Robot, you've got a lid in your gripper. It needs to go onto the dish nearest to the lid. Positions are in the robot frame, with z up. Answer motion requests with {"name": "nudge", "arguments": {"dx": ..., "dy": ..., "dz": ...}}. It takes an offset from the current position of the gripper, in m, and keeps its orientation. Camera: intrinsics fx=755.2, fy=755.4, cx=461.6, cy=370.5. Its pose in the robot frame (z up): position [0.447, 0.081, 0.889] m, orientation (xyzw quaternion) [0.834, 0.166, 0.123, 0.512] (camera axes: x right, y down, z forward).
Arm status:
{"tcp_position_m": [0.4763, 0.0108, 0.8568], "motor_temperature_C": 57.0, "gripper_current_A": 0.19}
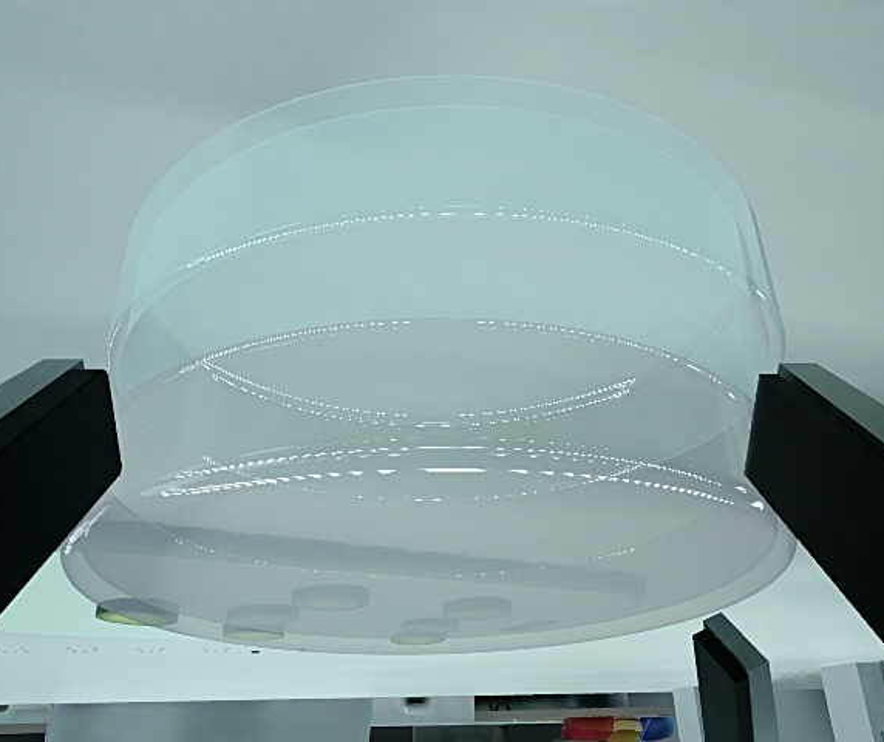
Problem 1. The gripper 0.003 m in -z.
{"name": "nudge", "arguments": {"dx": 0.0000, "dy": 0.0000, "dz": -0.0030}}
